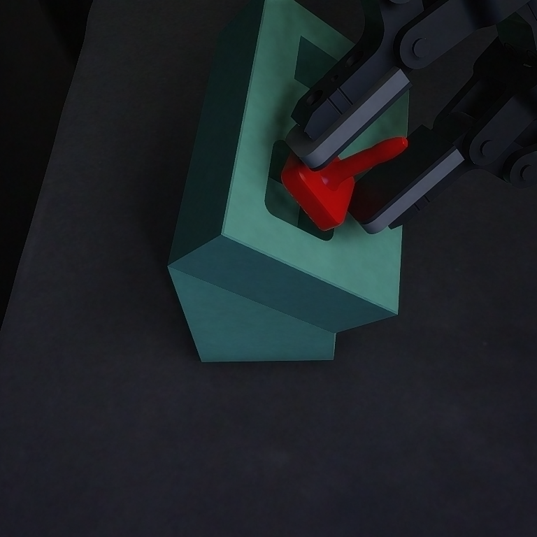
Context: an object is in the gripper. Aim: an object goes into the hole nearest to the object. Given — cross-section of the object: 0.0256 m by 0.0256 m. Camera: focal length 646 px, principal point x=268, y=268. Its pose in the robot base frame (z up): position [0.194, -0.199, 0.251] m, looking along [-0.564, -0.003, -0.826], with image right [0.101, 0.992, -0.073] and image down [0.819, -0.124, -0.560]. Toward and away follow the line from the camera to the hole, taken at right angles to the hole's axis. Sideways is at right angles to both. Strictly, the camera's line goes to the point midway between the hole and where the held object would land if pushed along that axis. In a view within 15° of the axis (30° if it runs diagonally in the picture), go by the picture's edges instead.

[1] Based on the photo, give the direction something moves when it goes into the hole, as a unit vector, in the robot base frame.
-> [-0.27, -0.62, -0.74]
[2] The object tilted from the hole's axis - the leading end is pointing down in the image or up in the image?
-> Up
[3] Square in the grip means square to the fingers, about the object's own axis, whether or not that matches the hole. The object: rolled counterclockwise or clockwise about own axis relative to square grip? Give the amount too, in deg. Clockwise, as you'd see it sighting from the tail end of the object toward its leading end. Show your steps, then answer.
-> Across its leading end, its midline runs from x=287, y=156 to x=332, y=211
Square in the fingers, that would run from x=286, y=159 to x=332, y=208
So it's rolled about 7° clockwise
So: Clockwise, 7°
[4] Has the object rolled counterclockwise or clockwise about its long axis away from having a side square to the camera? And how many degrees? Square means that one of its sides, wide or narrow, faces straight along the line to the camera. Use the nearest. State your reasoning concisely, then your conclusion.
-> Across its leading end, its midline runs from x=287, y=156 to x=332, y=211
Square to the camera, that would run from x=294, y=148 to x=325, y=219
So it's rolled about 27° counterclockwise
So: Counterclockwise, 27°
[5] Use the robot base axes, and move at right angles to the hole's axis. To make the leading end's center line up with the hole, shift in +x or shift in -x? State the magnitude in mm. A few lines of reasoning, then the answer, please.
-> Move down in the image ≈ 0.5 mm, along [0.71, 0.39, -0.58]
Move away from the camera ≈ 0.5 mm, along [-0.65, 0.68, -0.34]
x: 0.5 × 0.71 + 0.5 × -0.65 = 0.0 mm
So: 0.0 mm
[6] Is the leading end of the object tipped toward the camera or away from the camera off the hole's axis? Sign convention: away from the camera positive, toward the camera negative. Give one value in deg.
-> -11
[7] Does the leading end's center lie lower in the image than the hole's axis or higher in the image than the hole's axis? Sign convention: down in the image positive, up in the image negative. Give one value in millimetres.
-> -0.5
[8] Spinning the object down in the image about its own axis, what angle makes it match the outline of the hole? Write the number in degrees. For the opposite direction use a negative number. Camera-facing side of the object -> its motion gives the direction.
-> 19
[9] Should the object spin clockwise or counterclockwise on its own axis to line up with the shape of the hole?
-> Counterclockwise
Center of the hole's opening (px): x=303, y=190
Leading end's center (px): x=310, y=184
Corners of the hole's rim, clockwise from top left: x=274, y=135, x=339, y=172, x=332, y=245, x=262, y=210
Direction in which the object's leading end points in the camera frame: [-0.74, 0.27, 0.61]
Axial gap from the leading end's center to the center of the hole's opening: 4.4 mm
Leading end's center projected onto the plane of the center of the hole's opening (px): x=301, y=189
